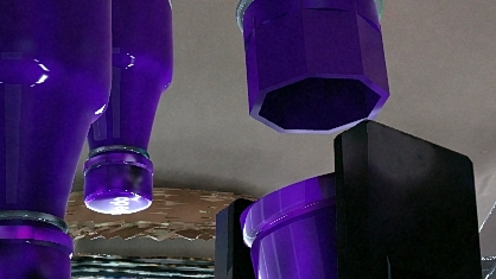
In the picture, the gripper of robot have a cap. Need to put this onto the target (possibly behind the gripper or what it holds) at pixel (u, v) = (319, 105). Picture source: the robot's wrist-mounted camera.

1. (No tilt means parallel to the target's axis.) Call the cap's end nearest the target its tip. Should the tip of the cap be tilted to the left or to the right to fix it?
The tip should be tilted to the right.
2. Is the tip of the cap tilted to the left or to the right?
The tip is tilted to the left.
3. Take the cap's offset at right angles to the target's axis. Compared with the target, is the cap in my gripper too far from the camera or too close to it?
It's too close to the camera.
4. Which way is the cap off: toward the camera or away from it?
Toward the camera, 2 mm.
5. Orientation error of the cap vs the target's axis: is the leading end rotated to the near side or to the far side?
Near side
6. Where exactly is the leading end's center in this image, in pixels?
(330, 200)
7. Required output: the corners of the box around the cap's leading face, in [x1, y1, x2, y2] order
[239, 165, 418, 231]
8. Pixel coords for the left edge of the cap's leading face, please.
(240, 222)
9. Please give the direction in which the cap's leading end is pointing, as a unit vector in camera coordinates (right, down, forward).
[-0.25, -0.92, 0.30]
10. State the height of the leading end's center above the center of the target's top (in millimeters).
18 mm
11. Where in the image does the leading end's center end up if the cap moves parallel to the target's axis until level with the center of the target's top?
(319, 99)
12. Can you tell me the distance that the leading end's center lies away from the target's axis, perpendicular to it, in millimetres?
2 mm
